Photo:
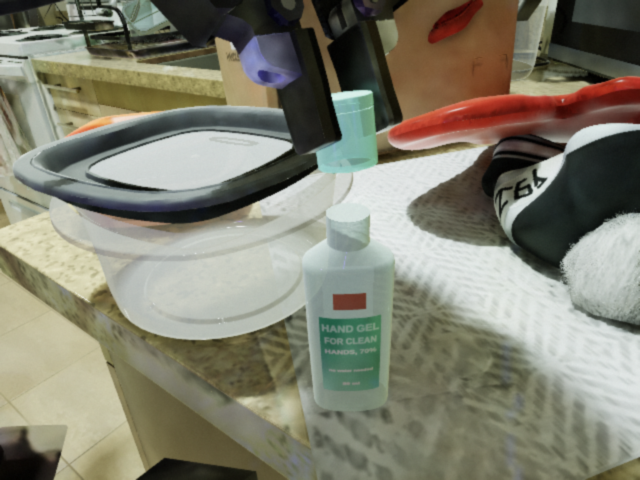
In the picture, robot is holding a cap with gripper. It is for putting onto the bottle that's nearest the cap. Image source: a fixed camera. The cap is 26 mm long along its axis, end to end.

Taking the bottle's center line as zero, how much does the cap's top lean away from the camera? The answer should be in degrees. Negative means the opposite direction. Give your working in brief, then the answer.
If it were straight, the cap would be seen about 70° from end-on
It's seen about 76° from end-on
Its top leans 76 - 70 = 6° further from the camera, so its bottom points nearer to the camera
Answer: +6
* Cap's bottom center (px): [348, 165]
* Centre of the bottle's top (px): [347, 212]
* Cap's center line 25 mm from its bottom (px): [340, 96]
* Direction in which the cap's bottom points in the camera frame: [0.13, 0.91, 0.39]
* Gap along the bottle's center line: 19.4 mm
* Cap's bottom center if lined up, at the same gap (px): [346, 165]
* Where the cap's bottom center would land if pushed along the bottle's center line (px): [349, 212]
